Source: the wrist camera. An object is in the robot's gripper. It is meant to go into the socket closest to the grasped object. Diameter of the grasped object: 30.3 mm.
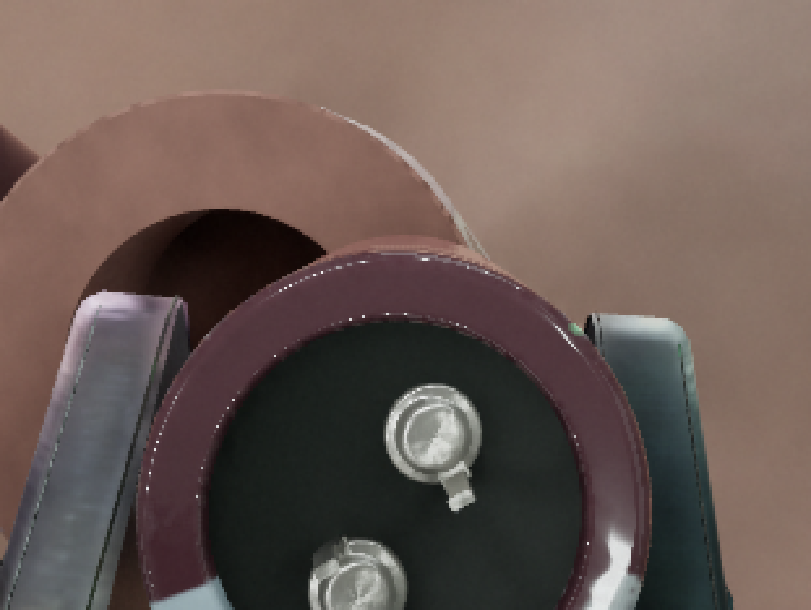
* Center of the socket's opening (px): [218, 363]
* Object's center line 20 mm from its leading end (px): [401, 432]
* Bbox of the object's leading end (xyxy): [246, 235, 559, 554]
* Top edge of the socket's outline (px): [220, 208]
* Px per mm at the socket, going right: 9.7
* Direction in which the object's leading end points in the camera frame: [-0.03, 0.08, 1.00]

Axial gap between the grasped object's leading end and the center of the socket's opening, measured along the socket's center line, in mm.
Hard to tell when looking along the axis: probably 3 to 17 mm. A look from the side would settle it.
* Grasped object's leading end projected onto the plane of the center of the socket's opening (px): [407, 376]
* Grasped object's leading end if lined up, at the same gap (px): [201, 378]

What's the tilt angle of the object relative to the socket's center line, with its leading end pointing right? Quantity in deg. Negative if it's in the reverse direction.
-1.8

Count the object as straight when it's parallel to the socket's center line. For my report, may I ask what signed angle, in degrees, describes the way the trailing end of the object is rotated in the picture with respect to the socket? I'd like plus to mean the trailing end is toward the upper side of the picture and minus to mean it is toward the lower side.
+2.5°

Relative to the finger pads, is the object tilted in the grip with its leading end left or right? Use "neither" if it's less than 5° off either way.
neither

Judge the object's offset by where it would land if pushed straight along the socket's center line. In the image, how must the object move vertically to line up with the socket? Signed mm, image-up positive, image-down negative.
+1.3 mm

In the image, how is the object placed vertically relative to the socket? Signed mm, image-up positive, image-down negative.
-1.3 mm
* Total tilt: 3.0°
